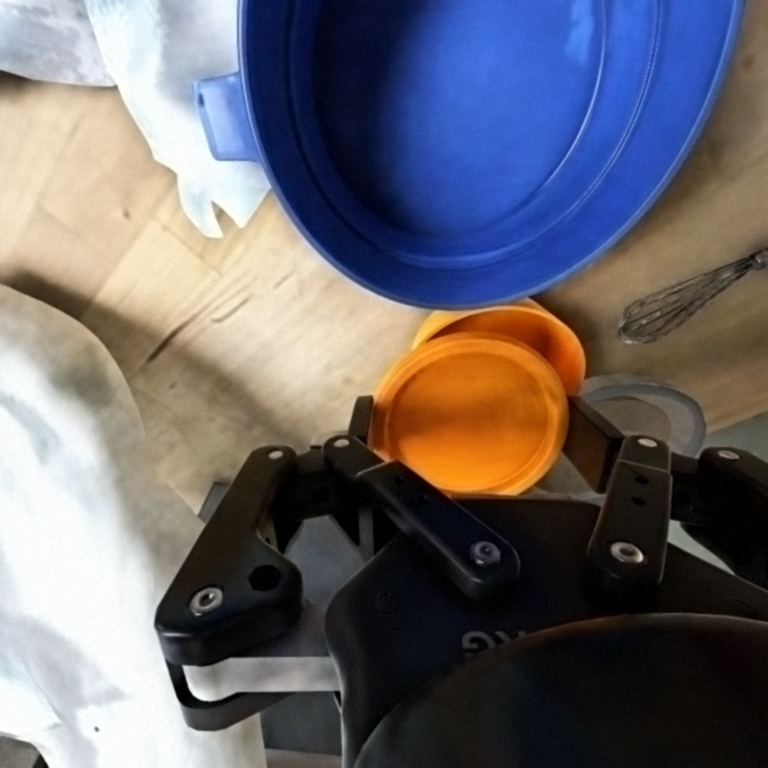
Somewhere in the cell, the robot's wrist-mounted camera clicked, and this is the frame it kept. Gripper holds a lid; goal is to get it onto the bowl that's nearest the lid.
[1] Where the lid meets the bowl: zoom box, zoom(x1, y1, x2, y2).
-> zoom(350, 220, 720, 590)
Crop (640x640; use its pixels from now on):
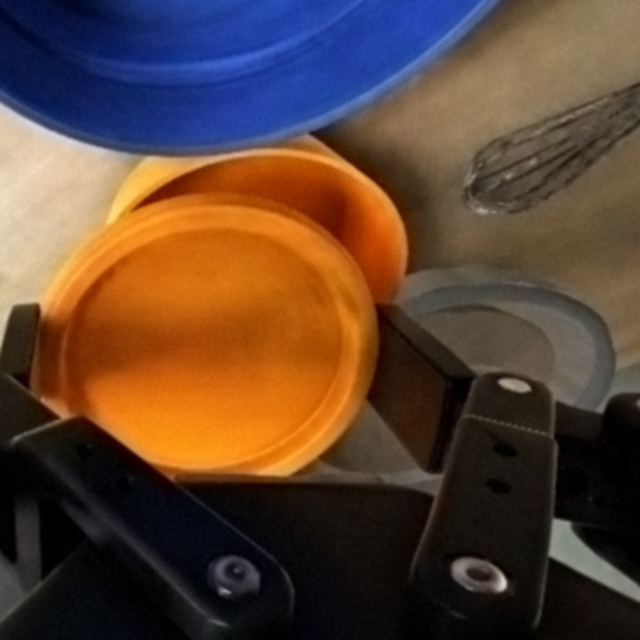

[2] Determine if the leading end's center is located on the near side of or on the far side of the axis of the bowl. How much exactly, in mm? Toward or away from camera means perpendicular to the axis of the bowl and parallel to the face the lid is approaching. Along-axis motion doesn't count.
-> Far side, 4 mm

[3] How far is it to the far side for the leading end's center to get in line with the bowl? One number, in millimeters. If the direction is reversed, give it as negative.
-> -4

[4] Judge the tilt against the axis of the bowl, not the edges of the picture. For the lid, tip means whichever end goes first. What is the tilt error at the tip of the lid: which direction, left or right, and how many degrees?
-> Left, 6°

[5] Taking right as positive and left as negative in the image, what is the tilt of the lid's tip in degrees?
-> -6°

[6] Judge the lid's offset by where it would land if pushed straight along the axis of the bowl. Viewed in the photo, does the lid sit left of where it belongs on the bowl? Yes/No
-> Yes

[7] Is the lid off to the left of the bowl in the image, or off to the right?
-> It's off to the left.

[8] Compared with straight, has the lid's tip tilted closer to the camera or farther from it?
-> Farther from the camera.

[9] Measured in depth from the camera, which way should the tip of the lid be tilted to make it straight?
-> Toward the camera
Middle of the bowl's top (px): [244, 285]
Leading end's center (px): [201, 353]
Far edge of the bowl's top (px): [263, 386]
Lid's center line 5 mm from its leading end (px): [205, 363]
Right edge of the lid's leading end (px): [372, 311]
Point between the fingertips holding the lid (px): [191, 326]
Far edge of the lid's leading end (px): [237, 482]
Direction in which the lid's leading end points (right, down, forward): [0.03, -0.39, 0.92]
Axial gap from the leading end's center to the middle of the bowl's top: 16 mm
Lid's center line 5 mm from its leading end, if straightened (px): [204, 368]
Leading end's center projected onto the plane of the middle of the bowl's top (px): [193, 308]
